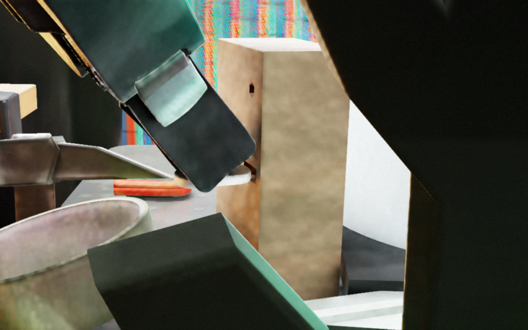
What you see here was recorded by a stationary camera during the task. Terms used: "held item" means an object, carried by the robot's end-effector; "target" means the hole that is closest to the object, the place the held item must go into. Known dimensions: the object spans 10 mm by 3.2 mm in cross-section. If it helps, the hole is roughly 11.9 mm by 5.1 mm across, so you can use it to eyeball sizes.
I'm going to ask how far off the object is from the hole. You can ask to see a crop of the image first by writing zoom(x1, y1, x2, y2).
zoom(140, 90, 290, 240)
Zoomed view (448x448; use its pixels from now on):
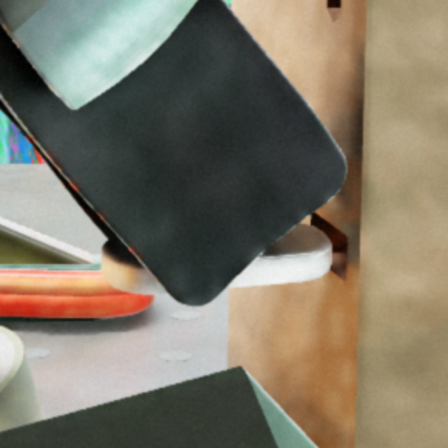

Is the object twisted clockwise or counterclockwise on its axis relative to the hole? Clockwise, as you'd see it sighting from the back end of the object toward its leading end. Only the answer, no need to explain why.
clockwise

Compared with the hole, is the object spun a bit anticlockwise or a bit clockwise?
clockwise

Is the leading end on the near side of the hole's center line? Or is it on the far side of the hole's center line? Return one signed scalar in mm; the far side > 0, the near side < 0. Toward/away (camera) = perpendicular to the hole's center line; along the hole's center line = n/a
-5.2

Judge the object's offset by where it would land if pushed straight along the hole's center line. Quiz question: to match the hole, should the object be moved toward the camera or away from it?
Away from it

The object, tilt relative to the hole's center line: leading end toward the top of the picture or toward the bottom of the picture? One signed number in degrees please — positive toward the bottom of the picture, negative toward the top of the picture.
-1
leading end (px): (326, 247)
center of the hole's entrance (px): (328, 245)
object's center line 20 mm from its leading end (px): (141, 263)
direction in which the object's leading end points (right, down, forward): [0.94, -0.08, 0.34]
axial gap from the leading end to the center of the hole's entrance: 2.0 mm
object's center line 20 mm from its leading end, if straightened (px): (141, 261)
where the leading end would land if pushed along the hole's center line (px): (344, 246)
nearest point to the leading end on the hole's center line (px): (311, 246)
